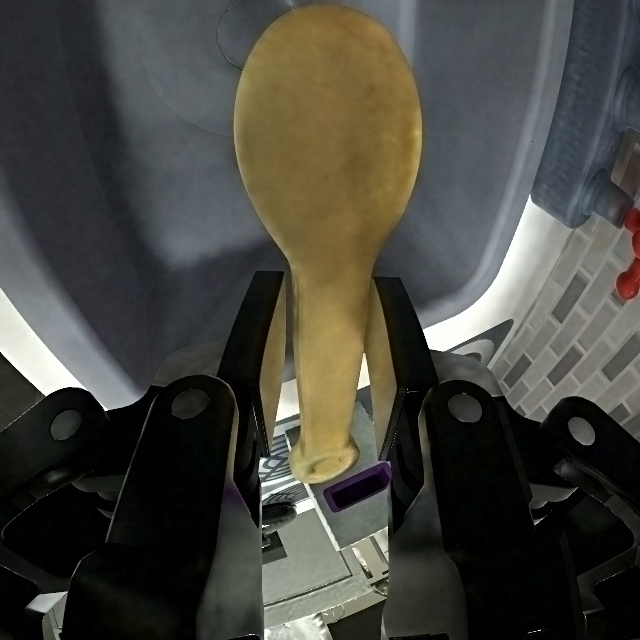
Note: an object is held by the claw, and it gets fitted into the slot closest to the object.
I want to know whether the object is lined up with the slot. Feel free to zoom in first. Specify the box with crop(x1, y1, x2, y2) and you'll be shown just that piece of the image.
crop(180, 250, 450, 520)
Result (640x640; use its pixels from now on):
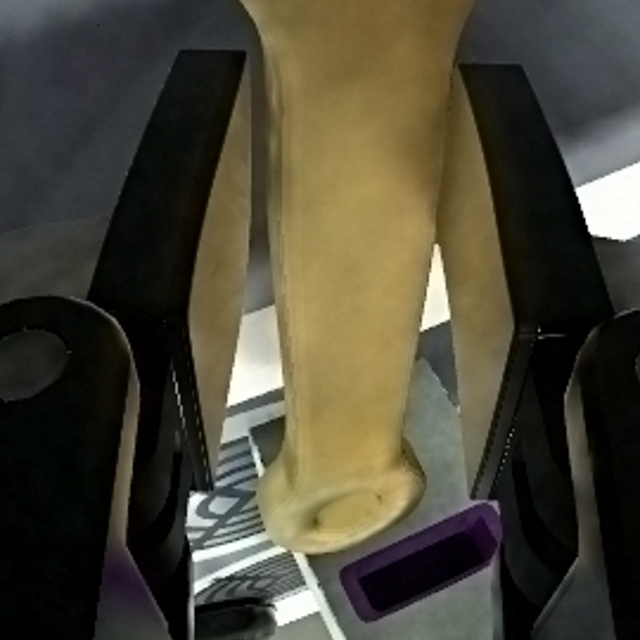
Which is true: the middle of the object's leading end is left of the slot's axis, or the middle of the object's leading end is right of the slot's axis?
Left
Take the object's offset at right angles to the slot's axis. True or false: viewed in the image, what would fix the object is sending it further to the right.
True
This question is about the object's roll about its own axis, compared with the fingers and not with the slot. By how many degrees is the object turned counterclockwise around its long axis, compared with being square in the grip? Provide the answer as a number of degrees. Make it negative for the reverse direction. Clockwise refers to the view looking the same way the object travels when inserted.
18
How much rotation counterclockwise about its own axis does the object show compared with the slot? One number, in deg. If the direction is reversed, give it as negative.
-7
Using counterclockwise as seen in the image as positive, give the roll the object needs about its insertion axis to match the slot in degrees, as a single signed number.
7
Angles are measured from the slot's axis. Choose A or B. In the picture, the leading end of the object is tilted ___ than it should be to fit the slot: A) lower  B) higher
A
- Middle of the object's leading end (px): (339, 531)
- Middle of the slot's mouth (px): (428, 561)
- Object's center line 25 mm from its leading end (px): (342, 460)
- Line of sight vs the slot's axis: 14°
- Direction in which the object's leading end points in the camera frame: [-0.01, 0.83, 0.56]
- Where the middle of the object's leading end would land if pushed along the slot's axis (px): (338, 555)
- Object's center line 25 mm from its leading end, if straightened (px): (341, 493)
